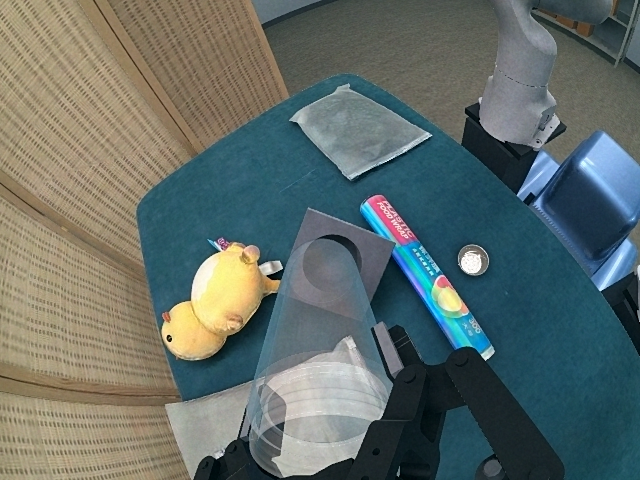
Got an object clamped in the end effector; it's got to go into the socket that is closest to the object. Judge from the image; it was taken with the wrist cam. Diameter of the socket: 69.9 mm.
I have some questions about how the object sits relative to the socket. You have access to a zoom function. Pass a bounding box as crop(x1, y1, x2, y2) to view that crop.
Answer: crop(170, 110, 540, 480)
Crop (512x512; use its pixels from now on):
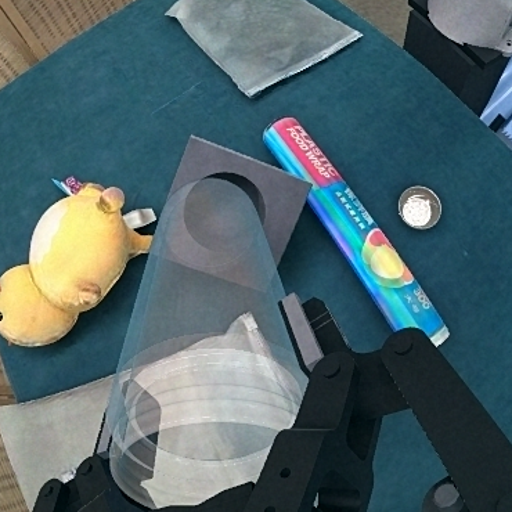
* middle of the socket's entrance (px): (224, 213)
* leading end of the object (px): (209, 223)
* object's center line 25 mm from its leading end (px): (209, 238)
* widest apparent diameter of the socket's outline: 82 px
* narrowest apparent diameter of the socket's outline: 79 px
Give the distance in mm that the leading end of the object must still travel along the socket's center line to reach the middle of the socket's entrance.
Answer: Can't tell exactly from nearly end-on: about 48 to 83 mm. A side view would settle it.
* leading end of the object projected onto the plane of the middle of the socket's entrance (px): (207, 204)
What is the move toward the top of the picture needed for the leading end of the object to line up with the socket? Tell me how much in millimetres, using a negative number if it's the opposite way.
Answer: -7.5
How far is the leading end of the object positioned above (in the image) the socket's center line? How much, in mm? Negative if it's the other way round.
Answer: 7.5
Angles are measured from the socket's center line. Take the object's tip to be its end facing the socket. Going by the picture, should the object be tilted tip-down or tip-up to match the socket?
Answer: tip-down
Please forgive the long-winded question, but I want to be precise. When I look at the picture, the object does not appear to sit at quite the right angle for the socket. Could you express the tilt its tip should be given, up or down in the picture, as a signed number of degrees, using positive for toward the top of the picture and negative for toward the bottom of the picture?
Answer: -7°
